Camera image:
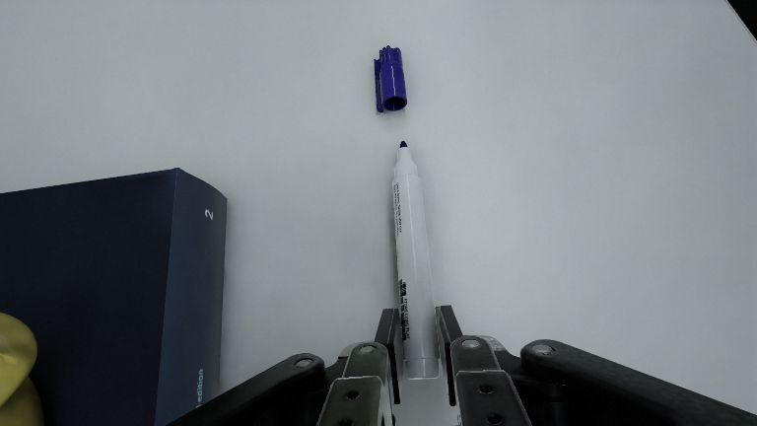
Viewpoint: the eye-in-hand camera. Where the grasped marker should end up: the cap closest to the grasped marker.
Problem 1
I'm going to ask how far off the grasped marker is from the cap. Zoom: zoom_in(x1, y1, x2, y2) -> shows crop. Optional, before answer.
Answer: zoom_in(350, 60, 470, 180)
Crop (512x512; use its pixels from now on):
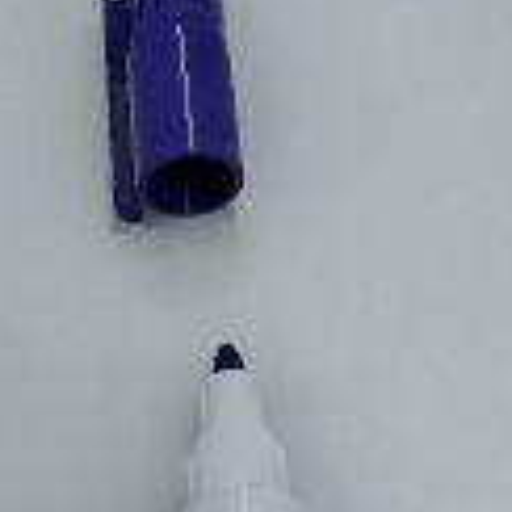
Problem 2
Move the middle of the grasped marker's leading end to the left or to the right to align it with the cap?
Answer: Left
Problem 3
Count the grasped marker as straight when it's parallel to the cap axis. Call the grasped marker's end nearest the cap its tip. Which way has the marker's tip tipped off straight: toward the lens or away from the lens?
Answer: Away from the lens, by 12°.
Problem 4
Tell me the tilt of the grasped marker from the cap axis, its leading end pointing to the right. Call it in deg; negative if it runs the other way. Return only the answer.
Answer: +1
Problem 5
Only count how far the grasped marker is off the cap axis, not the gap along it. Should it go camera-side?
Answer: No.
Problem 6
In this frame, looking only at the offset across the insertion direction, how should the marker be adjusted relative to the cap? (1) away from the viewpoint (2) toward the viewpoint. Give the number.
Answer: 1
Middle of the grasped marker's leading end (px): (226, 344)
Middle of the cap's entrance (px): (190, 185)
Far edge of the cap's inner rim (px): (193, 213)
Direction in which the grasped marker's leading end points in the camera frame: [-0.03, -0.87, 0.49]
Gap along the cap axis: 28 mm
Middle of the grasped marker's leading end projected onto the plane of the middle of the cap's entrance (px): (208, 169)
